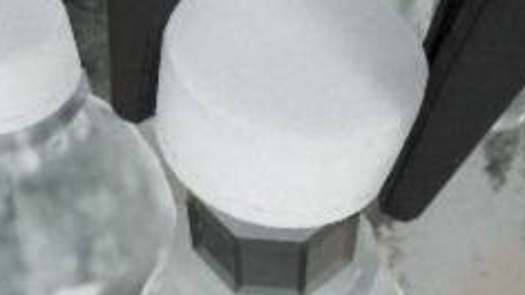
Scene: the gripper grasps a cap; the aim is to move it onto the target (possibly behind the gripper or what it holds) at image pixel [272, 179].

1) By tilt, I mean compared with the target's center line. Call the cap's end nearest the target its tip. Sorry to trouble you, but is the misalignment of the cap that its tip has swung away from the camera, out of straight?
Yes

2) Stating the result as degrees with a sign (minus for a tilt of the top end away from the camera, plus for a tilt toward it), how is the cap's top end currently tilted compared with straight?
+4.1°

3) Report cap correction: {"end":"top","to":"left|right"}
{"end":"top","to":"left"}

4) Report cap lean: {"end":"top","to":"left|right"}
{"end":"top","to":"right"}

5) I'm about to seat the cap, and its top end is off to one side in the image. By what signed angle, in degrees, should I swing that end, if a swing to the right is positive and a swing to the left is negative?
-9.8°
